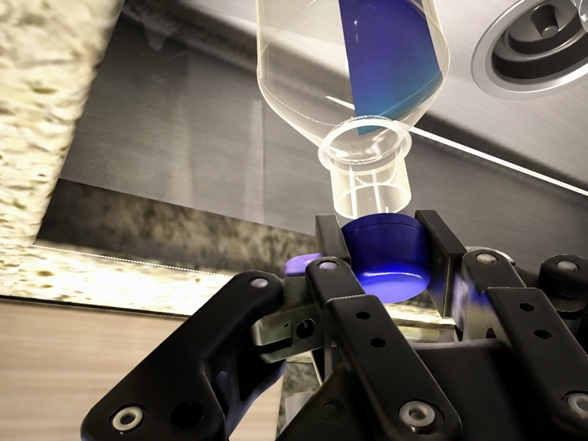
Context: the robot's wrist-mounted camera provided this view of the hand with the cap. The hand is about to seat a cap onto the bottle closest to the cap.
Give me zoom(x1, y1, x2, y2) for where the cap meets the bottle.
zoom(270, 170, 450, 350)
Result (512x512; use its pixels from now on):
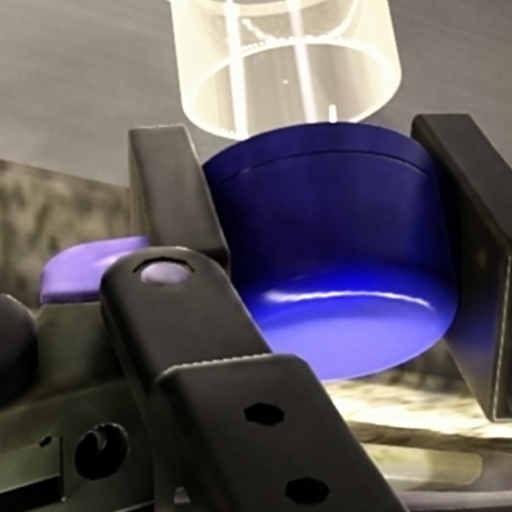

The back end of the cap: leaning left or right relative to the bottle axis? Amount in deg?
1° right

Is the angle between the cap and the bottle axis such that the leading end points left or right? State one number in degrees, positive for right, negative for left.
-1

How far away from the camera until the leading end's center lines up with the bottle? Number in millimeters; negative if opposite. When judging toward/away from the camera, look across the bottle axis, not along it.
-10.3

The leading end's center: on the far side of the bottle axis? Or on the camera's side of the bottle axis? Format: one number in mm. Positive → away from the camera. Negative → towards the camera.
10.3

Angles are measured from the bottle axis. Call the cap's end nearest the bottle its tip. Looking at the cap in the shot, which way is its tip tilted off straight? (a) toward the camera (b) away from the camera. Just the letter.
b

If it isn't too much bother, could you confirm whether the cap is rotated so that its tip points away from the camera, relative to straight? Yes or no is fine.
Yes
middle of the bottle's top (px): (290, 91)
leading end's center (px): (306, 188)
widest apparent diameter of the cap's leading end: 253 px
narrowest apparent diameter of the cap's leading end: 124 px
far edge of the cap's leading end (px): (315, 245)
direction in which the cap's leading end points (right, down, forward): [-0.05, -0.84, 0.54]
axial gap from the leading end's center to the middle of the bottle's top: 7.9 mm
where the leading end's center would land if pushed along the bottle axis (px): (297, 130)
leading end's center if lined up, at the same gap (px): (300, 152)
